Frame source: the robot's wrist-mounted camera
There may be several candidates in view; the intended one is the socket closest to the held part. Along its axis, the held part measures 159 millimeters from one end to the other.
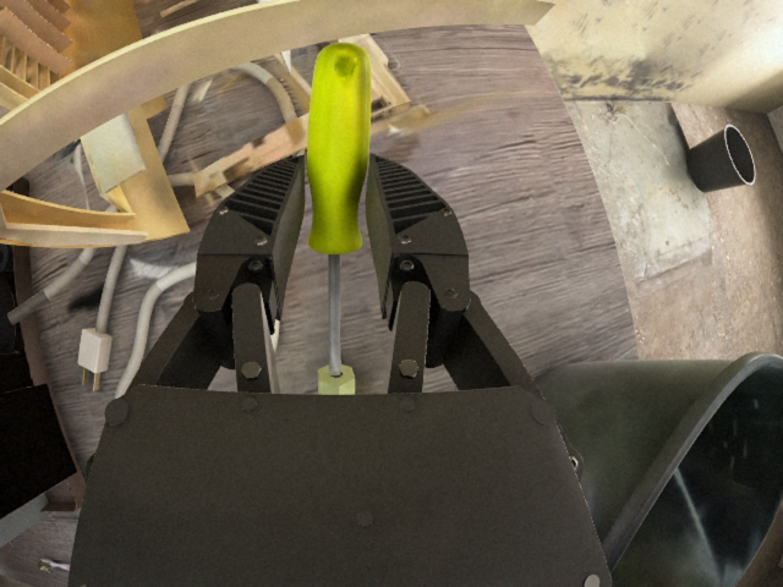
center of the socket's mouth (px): (336, 373)
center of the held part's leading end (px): (335, 375)
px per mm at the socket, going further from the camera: 1.1
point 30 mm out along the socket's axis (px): (335, 326)
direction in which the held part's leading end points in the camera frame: [-0.07, 0.91, 0.41]
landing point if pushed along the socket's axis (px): (335, 377)
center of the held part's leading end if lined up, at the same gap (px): (336, 371)
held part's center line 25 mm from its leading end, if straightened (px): (334, 335)
